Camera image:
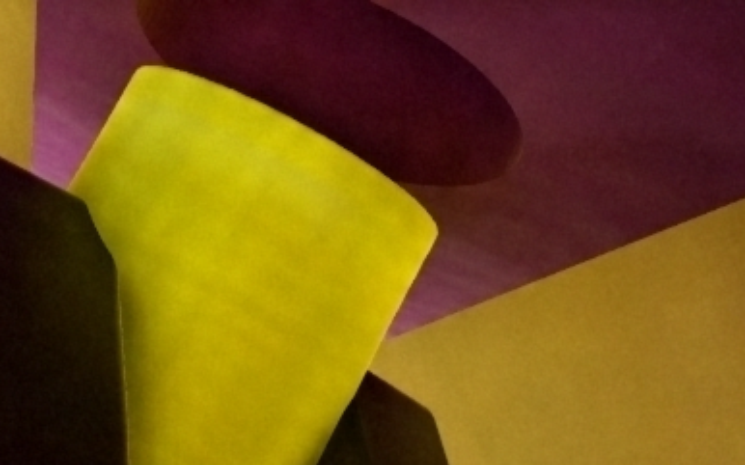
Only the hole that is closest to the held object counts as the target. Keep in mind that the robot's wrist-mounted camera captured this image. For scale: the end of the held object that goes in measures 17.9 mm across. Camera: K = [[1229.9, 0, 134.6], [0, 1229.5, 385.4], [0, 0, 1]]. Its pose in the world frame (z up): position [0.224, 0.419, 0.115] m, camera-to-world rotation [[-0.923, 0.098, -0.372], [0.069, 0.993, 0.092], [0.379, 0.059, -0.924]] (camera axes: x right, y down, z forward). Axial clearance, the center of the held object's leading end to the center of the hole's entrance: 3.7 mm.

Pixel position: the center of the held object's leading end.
(285, 153)
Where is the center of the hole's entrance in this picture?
(322, 85)
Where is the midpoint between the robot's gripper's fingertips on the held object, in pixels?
(94, 412)
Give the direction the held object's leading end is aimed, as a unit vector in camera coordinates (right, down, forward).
[0.48, -0.87, -0.05]
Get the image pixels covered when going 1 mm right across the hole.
21.3
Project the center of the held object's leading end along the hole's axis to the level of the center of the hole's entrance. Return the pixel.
(316, 84)
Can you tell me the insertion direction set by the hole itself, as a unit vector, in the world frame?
[-0.51, -0.86, 0.00]
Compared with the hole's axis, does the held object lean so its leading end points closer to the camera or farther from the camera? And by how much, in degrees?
closer, 9 degrees
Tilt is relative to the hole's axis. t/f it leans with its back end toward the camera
false
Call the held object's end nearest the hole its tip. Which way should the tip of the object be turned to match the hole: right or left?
Left
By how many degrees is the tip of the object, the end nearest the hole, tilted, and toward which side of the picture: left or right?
5° to the right
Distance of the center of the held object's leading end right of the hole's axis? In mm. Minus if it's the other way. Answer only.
-0.3
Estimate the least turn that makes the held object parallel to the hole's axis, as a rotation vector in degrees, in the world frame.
[9, -5, 1]
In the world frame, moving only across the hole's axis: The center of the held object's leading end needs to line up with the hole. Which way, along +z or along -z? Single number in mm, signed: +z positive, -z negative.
0.3
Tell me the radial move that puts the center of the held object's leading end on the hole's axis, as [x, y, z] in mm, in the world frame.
[-0.1, 0.1, 0.3]
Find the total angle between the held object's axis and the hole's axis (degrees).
10 degrees
